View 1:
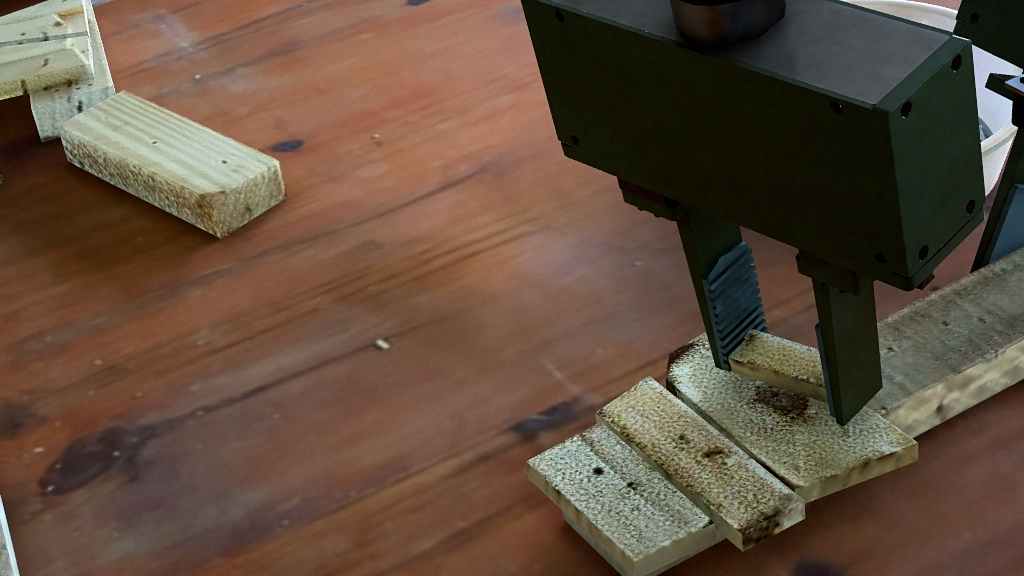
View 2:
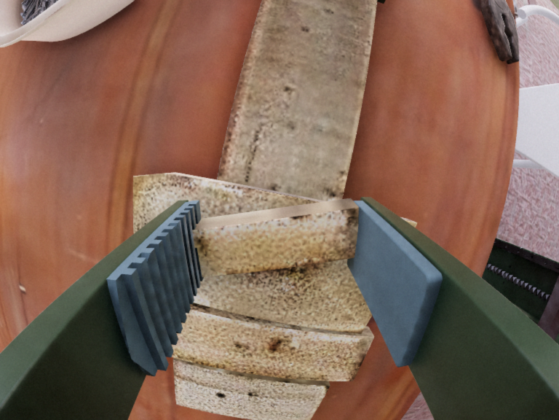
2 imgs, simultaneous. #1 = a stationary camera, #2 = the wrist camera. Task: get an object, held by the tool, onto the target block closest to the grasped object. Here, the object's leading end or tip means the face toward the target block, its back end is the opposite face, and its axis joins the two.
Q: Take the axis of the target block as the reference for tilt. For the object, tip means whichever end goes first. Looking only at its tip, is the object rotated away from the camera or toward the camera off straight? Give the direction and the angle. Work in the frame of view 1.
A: Away from the camera, 9°

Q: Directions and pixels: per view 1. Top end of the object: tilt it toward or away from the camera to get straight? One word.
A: away

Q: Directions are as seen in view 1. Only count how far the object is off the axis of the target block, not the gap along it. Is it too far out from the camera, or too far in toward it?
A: Too far out from the camera, 5.8 mm.

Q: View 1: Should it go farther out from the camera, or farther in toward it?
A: Farther in toward the camera, 5.8 mm.

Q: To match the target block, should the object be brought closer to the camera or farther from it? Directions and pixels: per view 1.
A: Closer

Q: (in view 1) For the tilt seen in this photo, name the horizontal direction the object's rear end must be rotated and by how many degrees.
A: Right, 7°

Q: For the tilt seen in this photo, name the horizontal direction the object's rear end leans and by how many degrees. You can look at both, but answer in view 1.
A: Left, 7°

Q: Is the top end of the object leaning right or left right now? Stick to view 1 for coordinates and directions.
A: Left

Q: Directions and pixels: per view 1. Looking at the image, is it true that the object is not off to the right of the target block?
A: No

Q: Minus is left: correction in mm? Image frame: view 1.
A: -10.1 mm

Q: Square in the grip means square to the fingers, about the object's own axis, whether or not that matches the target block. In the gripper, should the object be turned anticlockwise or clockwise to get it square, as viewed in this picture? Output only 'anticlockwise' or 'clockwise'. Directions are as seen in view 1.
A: clockwise

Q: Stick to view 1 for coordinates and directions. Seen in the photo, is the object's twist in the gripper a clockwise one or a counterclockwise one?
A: It's a counterclockwise twist.

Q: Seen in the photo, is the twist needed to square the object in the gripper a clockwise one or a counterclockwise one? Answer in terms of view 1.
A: It's a clockwise twist.
